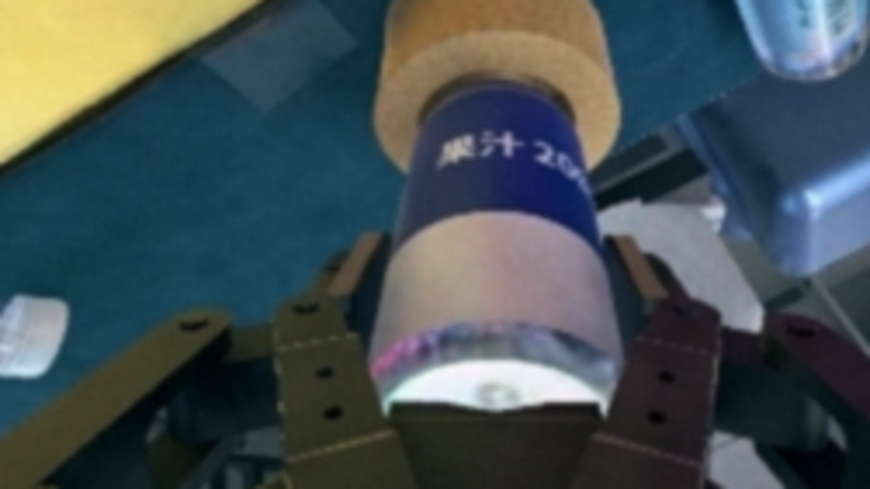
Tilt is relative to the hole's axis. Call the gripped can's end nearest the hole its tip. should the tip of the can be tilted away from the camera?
no
